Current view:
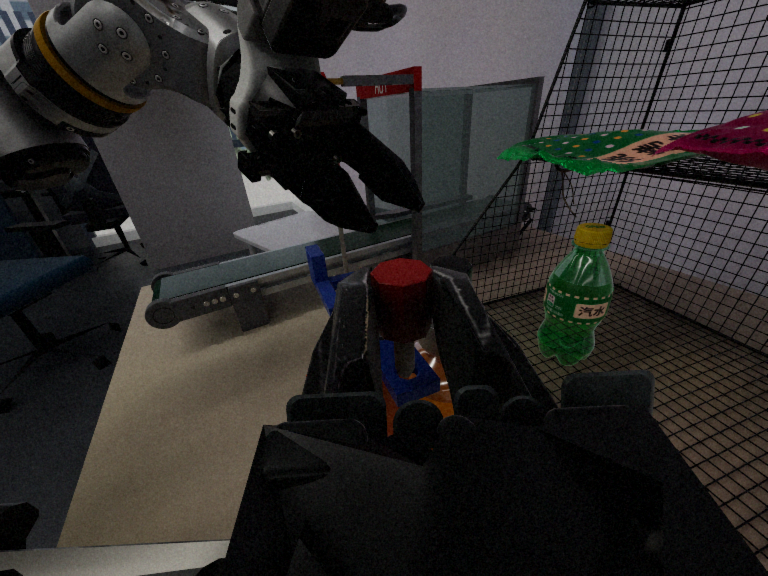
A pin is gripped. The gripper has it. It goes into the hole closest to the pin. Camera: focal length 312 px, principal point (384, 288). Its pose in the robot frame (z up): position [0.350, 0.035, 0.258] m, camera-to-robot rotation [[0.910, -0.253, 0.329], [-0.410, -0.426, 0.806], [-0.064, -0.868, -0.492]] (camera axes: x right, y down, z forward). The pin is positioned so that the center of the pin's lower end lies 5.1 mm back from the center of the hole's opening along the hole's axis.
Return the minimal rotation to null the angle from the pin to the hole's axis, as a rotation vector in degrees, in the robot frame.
[-1, 0, 0]

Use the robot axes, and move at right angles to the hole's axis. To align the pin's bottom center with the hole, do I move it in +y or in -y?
+y

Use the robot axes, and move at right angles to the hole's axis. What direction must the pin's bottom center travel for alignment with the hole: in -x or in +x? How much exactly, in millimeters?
+x, 4 mm

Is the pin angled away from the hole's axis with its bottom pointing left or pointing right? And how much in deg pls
0°

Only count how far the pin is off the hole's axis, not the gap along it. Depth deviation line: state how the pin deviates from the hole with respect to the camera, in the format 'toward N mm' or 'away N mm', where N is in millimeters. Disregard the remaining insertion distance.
toward 8 mm

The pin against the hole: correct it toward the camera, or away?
away
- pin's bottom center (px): (405, 374)
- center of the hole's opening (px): (407, 369)
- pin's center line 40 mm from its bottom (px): (401, 276)
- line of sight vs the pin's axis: 44°
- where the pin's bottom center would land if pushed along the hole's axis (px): (405, 384)
